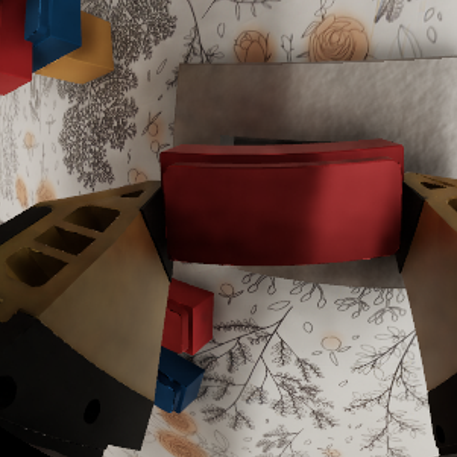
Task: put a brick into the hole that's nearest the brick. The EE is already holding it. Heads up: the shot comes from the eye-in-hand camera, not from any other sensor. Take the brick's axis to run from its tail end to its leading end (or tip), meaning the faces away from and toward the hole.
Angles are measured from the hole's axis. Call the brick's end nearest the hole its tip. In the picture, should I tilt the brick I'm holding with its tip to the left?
No
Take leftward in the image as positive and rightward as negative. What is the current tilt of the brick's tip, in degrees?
19°
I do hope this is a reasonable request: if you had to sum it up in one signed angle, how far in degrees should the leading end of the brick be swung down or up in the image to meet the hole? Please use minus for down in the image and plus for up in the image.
-4°
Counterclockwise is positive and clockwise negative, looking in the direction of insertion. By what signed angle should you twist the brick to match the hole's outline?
-4°
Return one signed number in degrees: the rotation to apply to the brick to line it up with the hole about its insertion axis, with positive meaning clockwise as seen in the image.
4
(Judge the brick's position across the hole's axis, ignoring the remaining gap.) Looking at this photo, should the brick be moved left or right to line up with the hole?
It should be moved right.
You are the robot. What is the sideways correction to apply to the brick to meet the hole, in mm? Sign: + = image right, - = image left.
+1 mm
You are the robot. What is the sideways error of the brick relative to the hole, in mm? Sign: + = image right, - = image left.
-1 mm
